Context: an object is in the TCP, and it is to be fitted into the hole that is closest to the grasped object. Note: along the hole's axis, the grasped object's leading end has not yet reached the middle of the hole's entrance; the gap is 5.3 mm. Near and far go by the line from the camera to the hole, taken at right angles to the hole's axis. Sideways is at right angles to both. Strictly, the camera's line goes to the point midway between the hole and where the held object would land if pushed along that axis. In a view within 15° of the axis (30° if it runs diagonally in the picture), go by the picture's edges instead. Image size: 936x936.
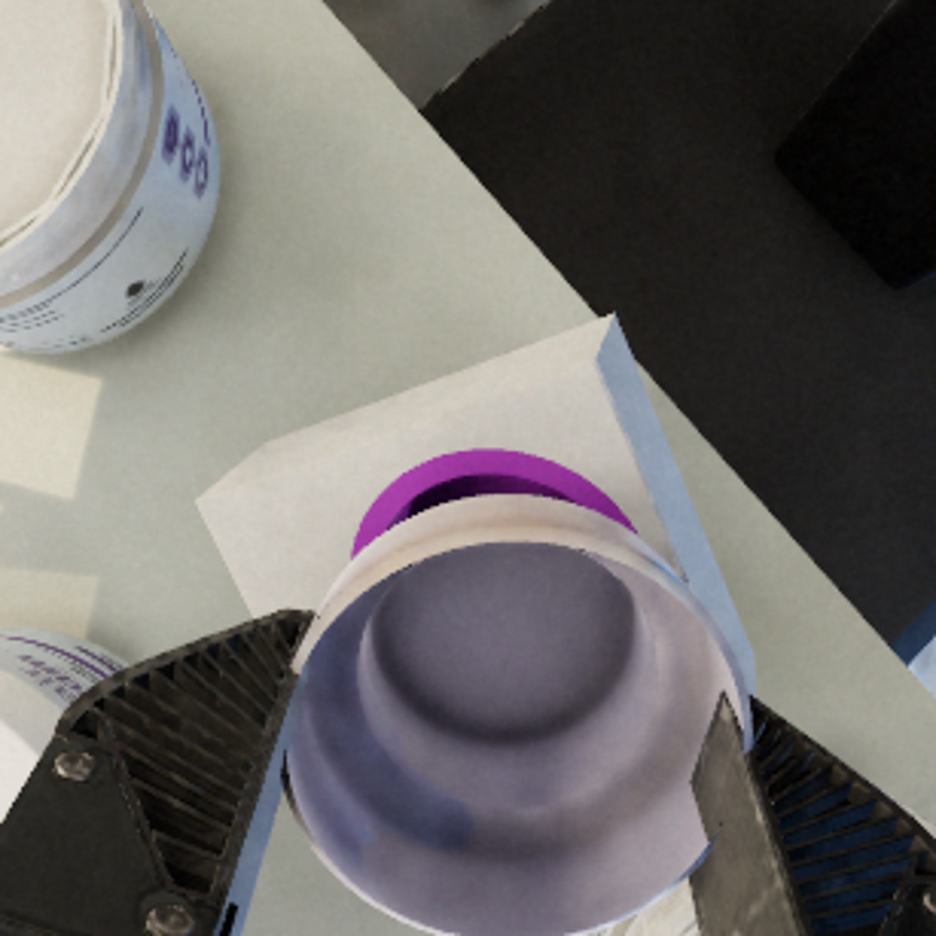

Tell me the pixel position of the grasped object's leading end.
(502, 621)
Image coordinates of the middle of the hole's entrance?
(499, 594)
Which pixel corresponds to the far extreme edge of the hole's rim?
(458, 693)
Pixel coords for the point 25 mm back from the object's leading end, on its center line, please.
(507, 673)
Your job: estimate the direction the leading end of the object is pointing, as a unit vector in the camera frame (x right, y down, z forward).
[-0.09, 0.00, 1.00]
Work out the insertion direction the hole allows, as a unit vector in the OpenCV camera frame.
[0.13, -0.15, 0.98]
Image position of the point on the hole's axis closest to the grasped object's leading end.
(493, 607)
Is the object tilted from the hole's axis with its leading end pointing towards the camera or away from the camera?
Away
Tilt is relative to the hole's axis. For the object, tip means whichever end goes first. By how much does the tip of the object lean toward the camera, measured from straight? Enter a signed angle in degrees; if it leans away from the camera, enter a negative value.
-13°
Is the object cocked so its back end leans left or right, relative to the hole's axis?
Right
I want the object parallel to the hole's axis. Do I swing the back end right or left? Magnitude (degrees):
8° left
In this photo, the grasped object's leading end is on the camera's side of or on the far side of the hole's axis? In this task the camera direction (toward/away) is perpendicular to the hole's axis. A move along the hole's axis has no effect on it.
Far side
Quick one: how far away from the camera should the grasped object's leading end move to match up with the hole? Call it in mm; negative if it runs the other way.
-2.0
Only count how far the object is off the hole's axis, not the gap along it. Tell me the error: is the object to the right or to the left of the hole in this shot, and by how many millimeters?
To the right, 2.4 millimeters
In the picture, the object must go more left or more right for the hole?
More left
